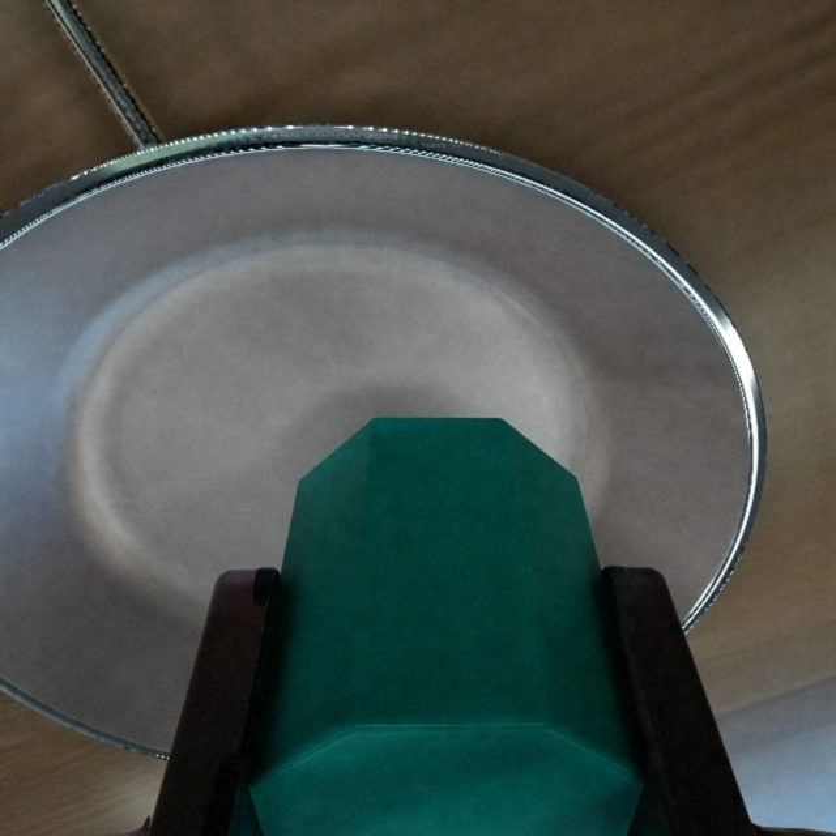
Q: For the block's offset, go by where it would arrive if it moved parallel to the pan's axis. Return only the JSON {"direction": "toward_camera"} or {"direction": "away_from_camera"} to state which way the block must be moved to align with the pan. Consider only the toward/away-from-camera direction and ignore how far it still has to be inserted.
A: {"direction": "away_from_camera"}

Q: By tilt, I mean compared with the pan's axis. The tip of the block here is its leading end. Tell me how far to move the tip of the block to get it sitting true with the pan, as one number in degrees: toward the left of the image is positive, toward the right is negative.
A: 5°

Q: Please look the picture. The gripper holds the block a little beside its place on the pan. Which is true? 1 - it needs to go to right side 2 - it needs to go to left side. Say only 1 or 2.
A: 2

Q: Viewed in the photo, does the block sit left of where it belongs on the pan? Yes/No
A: No
